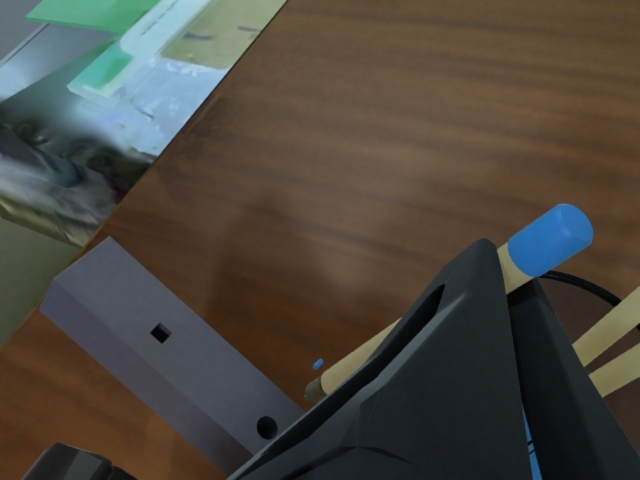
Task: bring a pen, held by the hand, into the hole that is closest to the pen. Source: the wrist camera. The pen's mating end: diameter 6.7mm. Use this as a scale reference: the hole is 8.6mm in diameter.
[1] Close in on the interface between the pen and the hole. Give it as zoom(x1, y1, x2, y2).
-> zoom(210, 330, 360, 480)
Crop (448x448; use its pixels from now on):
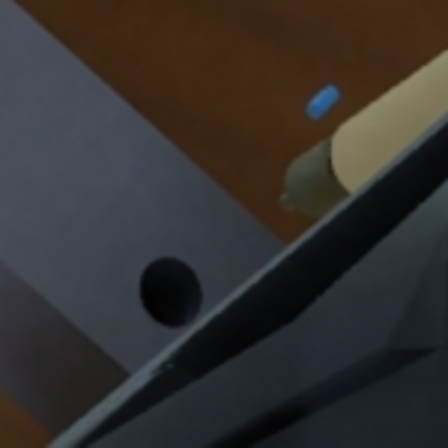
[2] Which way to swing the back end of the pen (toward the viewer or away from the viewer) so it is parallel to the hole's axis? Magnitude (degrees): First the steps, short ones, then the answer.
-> Leading end at (283, 204)
30 mm back along its center line: (415, 117)
If it were straight, that would be at (434, 105)
The difference has a component of 21.7 px toward the viewer
At about 7.51 px/mm, that's 21.7 / 7.51 = 2.9 mm
Its back end leans asin(2.9 / 30) = 6° that way, so its leading end points away from the viewer
Answer: away, 6 deg
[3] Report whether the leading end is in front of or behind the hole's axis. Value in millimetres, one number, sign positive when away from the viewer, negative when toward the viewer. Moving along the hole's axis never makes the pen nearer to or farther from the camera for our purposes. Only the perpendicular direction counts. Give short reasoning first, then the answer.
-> Leading end at (283, 204), hole at (171, 292)
Gap along the axis ≈ 30.4 mm
Pushed straight in, it lands at (159, 285)
Its miss has a component of 7.2 px toward the viewer
Scale that way ≈ 7.06 px/mm
Offset = 7.2 / 7.06 = 1.0 mm
Answer: -1.0
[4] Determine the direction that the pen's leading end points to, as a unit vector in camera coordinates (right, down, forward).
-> [-0.45, 0.49, 0.75]
